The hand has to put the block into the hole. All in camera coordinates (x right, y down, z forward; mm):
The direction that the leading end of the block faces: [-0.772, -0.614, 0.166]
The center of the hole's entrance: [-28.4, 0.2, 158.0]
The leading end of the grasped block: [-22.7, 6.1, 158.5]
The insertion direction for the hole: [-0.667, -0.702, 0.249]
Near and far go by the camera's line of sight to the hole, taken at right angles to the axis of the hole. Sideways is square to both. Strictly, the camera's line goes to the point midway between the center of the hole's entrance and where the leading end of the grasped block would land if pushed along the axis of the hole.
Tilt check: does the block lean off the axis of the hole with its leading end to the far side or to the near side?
near side
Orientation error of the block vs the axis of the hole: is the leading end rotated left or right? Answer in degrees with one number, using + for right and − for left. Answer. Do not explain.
-8
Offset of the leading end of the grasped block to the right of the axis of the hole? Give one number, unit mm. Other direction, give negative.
+0.4
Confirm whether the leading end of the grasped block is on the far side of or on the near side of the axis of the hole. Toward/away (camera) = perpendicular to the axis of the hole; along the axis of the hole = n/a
far side
